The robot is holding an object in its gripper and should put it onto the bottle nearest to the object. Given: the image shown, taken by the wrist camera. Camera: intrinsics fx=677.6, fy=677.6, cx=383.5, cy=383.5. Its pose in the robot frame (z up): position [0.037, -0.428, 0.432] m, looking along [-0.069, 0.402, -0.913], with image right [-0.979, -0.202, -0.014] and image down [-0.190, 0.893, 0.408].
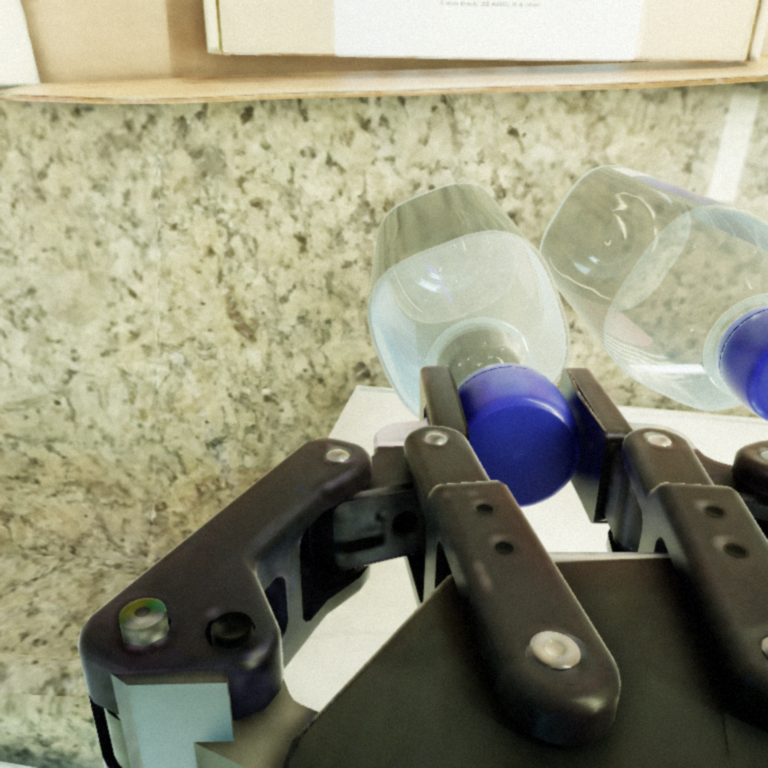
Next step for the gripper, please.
Shift the object 2.2 mm to the left and 2.5 mm further from the camera. Then guide it straight on.

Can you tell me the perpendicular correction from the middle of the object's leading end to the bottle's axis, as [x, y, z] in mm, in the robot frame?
[0.7, 3.3, 0.0]

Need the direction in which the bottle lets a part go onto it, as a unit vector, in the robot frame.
[0.00, 0.00, -1.00]

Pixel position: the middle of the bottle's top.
(488, 396)

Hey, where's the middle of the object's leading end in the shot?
(502, 413)

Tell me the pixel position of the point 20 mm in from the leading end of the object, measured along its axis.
(516, 453)

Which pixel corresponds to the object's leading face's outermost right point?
(558, 396)

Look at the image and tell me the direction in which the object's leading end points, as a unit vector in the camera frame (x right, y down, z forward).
[0.01, -0.41, 0.91]

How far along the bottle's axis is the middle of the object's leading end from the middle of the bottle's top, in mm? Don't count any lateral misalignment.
16.7 mm

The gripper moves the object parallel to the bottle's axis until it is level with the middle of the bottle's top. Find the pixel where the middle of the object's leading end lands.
(493, 386)

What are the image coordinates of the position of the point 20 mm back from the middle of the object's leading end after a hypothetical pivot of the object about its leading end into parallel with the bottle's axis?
(515, 453)

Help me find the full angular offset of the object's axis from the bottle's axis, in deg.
1 deg
